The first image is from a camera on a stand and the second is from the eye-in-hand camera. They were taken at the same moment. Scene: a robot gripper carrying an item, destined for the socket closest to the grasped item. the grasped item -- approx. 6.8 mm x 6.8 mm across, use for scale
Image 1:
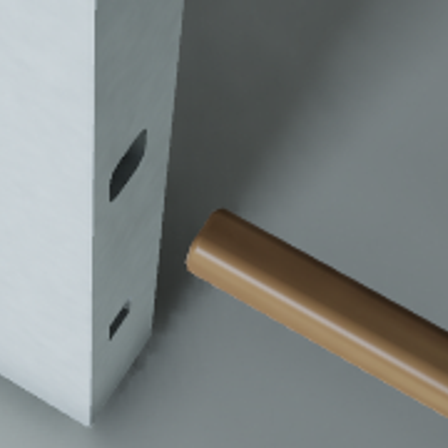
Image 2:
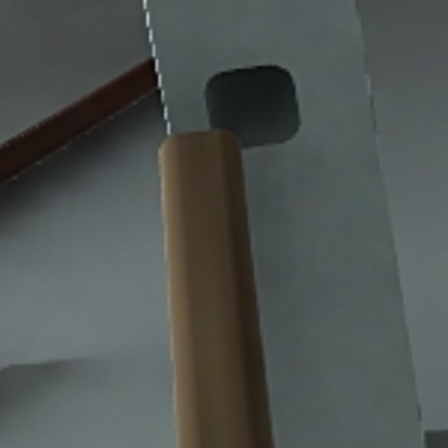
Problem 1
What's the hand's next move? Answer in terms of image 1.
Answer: Tilt the item's back end 4.2° toward the camera, pivoting on its leading end. Twist it 2.3° counterclockwise, as seen from its back end. Shift the item 3.1 mm up in the image and 3.6 mm away from the camera. Then push it straight in.
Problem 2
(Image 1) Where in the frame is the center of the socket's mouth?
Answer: (127, 165)
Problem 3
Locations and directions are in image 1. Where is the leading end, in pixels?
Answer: (199, 236)
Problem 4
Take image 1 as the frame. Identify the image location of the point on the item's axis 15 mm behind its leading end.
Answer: (324, 305)
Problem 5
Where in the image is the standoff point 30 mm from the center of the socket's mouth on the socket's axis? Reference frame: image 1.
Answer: (370, 295)
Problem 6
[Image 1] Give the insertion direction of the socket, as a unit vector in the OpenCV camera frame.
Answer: [-0.82, -0.47, 0.32]
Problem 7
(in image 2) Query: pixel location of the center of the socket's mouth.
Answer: (252, 107)
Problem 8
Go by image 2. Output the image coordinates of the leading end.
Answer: (202, 160)
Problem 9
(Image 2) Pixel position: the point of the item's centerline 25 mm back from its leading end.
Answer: (217, 341)
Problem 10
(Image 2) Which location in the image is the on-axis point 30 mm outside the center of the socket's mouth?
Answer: (265, 289)
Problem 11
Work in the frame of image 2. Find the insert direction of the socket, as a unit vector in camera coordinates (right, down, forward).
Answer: [0.08, -0.43, 0.90]
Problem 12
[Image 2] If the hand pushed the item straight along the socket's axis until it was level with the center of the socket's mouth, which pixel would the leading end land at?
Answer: (200, 95)
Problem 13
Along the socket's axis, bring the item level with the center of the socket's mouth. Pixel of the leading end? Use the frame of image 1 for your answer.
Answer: (107, 186)
